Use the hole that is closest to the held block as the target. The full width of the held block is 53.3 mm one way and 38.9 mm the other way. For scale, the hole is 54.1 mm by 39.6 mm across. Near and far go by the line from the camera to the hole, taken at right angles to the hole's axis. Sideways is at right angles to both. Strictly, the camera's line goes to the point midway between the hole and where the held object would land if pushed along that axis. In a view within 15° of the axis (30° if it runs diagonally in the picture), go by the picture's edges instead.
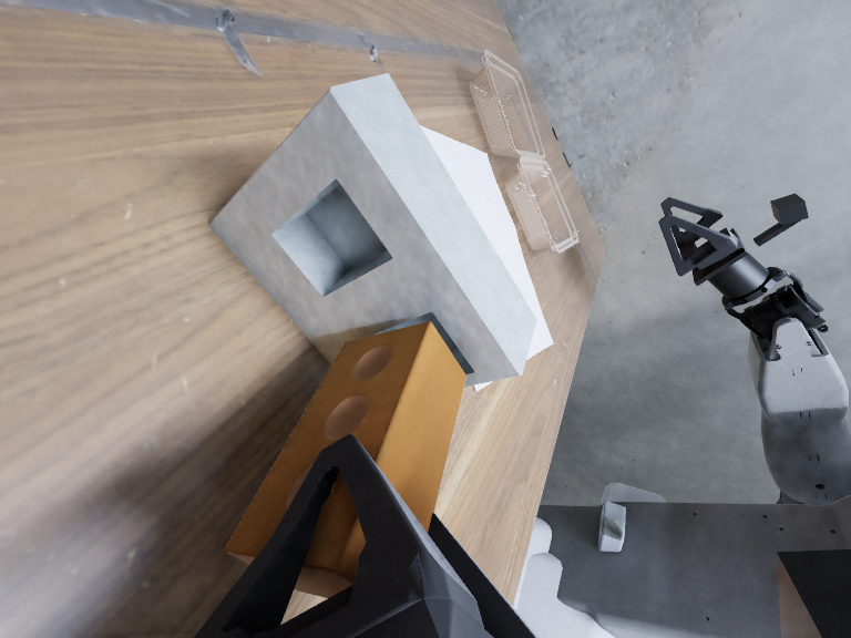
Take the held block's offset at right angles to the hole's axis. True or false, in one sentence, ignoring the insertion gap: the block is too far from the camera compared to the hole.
False, it is not too far from the camera.
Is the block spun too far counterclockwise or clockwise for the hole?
Clockwise
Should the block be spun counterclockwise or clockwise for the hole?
Counterclockwise
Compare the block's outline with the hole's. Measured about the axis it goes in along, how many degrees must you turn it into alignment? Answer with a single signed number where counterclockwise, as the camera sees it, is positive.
+8 degrees
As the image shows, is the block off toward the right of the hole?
No
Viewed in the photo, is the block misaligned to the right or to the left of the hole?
Left
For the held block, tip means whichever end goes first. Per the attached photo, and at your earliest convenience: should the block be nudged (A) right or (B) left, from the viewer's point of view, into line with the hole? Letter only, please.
A
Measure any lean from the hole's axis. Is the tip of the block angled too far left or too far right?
Too far left
